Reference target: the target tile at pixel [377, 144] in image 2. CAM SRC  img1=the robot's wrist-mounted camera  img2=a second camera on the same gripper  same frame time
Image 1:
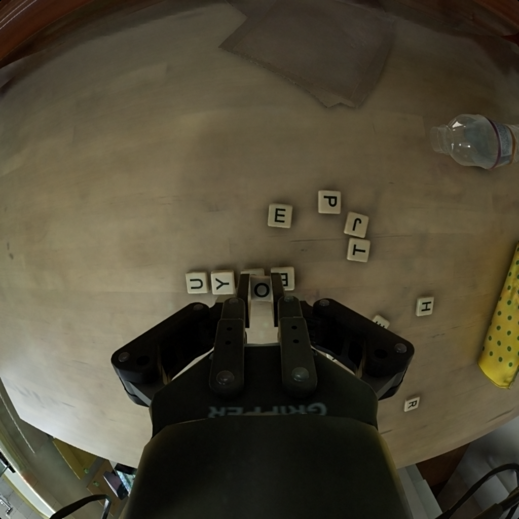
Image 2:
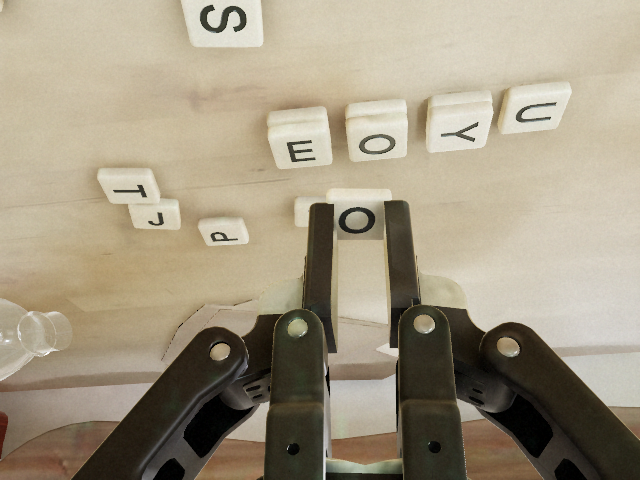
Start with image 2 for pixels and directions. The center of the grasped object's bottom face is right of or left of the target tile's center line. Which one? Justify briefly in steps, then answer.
Leading end at (356,210), target tile at (377,144)
Gap along the axis ≈ 23.2 mm
Pushed straight on, it lands at (352,147)
Its miss has a component of 26.0 px left
Scale that way ≈ 3.13 px/mm
Offset = 26.0 / 3.13 = 8.3 mm
Final answer: Left
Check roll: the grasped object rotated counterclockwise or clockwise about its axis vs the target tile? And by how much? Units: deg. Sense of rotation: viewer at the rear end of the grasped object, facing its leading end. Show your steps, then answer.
Across its leading end, its midline runs from (325,210) to (388,210)
Matched to the target tile, that would run from (325,213) to (388,207)
So it's rolled about 8° clockwise
Final answer: Clockwise, 8°
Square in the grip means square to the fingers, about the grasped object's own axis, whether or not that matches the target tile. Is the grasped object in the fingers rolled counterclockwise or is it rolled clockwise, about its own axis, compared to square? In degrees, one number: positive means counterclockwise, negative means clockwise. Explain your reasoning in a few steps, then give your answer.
Across its leading end, its midline runs from (325,210) to (388,210)
Square in the fingers, that would run from (325,212) to (388,208)
So it's rolled about 6° clockwise
Final answer: -6
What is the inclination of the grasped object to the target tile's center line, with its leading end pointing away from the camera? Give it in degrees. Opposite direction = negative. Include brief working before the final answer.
Leading end at (356,210)
10 mm back along its center line: (358,235)
If it were straight, that would be at (359,239)
The difference has a component of 3.6 px toward the camera
At about 1.53 px/mm, that's 3.6 / 1.53 = 2.4 mm
Its rear end leans asin(2.4 / 10) = 14° that way, so its leading end points away from the camera
Final answer: 14
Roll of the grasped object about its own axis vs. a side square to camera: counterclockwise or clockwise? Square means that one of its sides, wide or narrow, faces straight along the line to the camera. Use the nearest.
Clockwise
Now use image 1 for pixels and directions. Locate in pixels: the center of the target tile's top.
(252,281)
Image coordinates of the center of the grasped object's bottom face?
(261,287)
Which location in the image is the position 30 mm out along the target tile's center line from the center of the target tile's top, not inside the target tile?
(249,290)
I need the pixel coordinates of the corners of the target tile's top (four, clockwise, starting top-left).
(240,270), (263,269), (265,291), (242,292)
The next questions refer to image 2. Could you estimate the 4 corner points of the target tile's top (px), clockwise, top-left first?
(345,128), (408,122), (407,158), (350,163)
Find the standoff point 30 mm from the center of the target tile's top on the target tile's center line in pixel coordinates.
(386,226)
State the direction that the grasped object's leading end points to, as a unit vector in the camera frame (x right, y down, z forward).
[-0.01, -0.76, 0.64]
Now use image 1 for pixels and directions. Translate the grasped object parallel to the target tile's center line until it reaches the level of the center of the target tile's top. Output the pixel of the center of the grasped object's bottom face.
(262,279)
